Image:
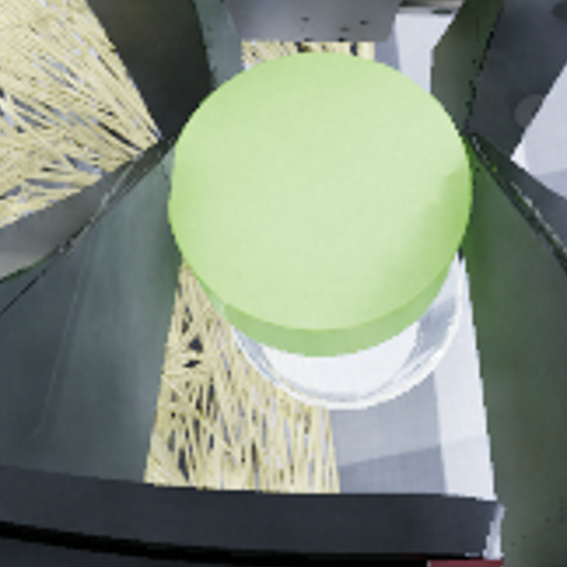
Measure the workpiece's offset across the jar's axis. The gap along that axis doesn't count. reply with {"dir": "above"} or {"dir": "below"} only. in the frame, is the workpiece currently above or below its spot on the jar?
{"dir": "above"}

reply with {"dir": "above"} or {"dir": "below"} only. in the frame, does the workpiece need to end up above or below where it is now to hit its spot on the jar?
{"dir": "below"}

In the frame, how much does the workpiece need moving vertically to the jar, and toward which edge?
8.7 mm, toward the bottom edge

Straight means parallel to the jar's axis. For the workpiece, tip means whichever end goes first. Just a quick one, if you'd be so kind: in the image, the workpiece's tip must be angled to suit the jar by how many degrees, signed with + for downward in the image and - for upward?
-7.6°

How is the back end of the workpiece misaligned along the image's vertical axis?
Tilted up

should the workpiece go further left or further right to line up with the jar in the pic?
further right

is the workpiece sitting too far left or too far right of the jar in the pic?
too far left
